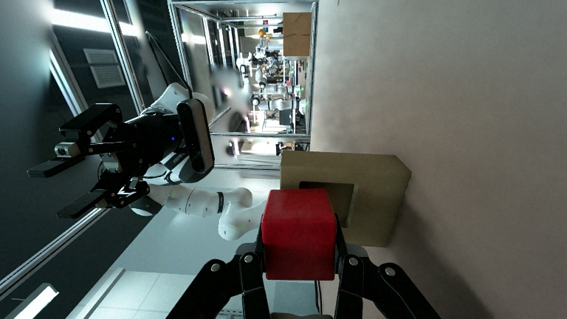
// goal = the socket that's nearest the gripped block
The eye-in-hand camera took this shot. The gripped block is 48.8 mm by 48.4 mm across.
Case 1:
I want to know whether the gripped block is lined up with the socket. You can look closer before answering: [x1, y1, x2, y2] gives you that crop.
[200, 130, 380, 310]
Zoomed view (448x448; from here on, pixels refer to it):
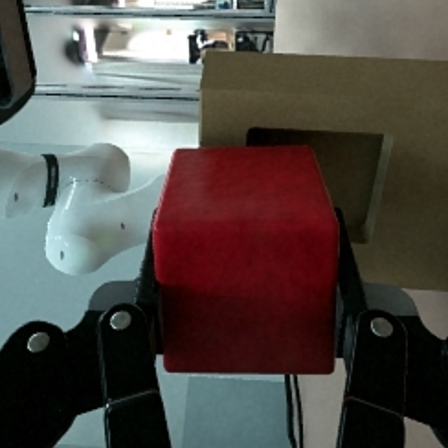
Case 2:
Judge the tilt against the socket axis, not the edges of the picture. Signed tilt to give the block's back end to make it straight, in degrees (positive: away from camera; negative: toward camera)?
+11°
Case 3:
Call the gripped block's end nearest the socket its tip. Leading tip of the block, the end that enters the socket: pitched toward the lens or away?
Away
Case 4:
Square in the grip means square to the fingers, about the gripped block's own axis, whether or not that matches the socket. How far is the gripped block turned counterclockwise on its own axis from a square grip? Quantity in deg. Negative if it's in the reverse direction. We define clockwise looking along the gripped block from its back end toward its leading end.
1
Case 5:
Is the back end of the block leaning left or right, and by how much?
Right, 2°
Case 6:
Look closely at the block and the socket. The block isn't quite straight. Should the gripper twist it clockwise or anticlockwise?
clockwise
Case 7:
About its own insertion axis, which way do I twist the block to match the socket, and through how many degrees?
Clockwise, through 4 degrees.
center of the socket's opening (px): (312, 188)
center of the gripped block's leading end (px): (243, 207)
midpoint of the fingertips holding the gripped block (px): (246, 223)
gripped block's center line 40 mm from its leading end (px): (246, 281)
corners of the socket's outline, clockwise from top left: (247, 126), (394, 134), (370, 244), (240, 235)
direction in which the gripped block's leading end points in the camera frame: [0.05, -0.27, 0.96]
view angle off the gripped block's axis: 31 degrees
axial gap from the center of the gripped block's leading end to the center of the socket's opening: 10 mm
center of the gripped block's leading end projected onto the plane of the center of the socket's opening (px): (243, 189)
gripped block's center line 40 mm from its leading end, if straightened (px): (243, 301)
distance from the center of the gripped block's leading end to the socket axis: 25 mm
